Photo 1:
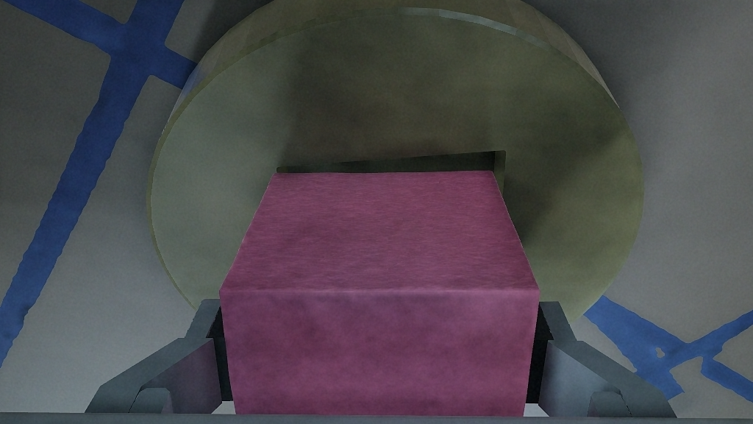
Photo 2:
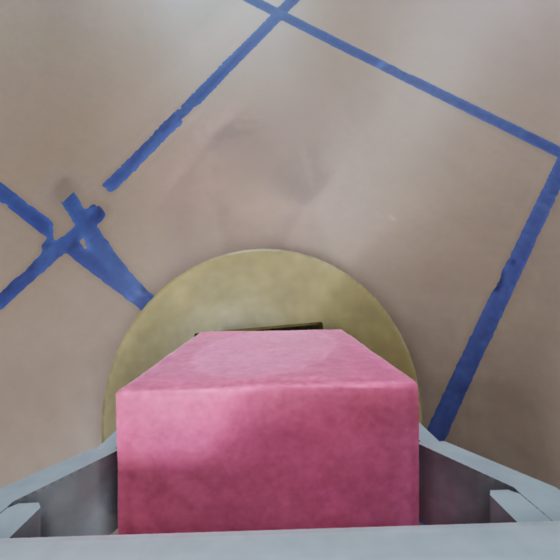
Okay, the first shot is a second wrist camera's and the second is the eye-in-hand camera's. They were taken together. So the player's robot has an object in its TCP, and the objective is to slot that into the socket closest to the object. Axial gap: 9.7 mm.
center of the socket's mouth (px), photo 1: (394, 243)
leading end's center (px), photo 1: (380, 266)
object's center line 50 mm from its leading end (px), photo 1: (381, 388)
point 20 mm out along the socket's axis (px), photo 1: (396, 294)
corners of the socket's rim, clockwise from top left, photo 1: (271, 165), (506, 150), (494, 306), (306, 317)
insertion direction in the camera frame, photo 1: [-0.01, -0.65, 0.76]
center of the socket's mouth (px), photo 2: (262, 396)
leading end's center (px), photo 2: (271, 401)
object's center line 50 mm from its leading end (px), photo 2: (269, 504)
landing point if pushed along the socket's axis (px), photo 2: (272, 397)
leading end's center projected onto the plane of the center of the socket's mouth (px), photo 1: (380, 242)

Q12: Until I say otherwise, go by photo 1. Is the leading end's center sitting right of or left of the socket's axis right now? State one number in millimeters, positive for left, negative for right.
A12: +4

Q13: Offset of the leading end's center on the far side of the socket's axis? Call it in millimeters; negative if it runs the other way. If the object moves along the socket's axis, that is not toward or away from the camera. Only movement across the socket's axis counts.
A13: 0

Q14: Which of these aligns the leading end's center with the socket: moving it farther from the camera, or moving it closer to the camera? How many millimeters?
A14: 0 mm

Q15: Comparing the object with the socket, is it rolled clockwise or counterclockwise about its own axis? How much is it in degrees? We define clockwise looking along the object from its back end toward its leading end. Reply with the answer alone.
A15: clockwise, 4 degrees

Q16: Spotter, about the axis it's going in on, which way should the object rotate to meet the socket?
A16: Counterclockwise

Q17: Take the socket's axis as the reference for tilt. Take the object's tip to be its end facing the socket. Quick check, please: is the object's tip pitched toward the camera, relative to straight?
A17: No

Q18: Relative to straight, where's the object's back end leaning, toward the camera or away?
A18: It's leaning toward the camera.
